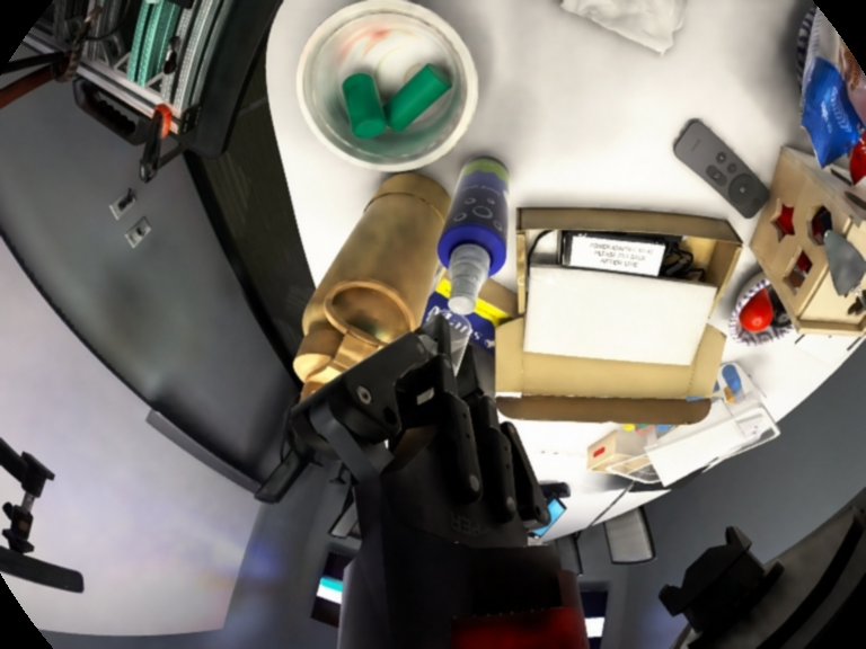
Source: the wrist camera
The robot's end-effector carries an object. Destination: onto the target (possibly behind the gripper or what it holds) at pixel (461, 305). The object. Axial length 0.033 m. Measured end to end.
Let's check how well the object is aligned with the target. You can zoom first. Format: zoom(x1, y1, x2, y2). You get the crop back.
zoom(390, 250, 510, 370)
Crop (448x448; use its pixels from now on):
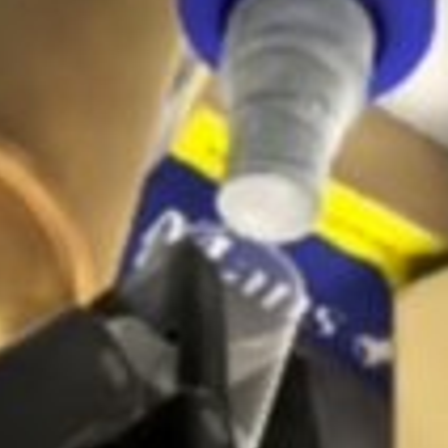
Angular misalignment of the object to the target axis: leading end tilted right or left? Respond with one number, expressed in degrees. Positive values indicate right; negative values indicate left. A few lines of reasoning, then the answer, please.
Leading end at [219, 286]
10 mm back along its center line: [207, 332]
If it were straight, that would be at [208, 335]
The difference has a component of 1.1 px left
At about 6.51 px/mm, that's 1.1 / 6.51 = 0.2 mm
Its back end leans asin(0.2 / 10) = 1° that way, so its leading end points right
Answer: 1
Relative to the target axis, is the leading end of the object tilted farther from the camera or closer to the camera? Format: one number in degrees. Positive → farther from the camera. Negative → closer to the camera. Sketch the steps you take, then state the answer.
Leading end at [219, 286]
10 mm back along its center line: [207, 332]
If it were straight, that would be at [208, 335]
The difference has a component of 2.9 px closer to the camera
At about 3.9 px/mm, that's 2.9 / 3.9 = 0.7 mm
Its back end leans asin(0.7 / 10) = 4° that way, so its leading end points farther from the camera
Answer: 4
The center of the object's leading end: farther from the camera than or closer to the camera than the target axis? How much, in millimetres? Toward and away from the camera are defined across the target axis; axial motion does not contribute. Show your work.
Leading end at [219, 286], target at [268, 209]
Gap along the axis ≈ 17.1 mm
Pushed straight on, it lands at [236, 208]
Its miss has a component of 6.2 px farther from the camera
Scale that way ≈ 4.06 px/mm
Offset = 6.2 / 4.06 = 1.5 mm
Answer: farther, 1.5 mm
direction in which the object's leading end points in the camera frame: [0.21, -0.70, 0.68]
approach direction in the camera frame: [0.20, -0.75, 0.63]
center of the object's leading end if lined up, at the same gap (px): [252, 287]
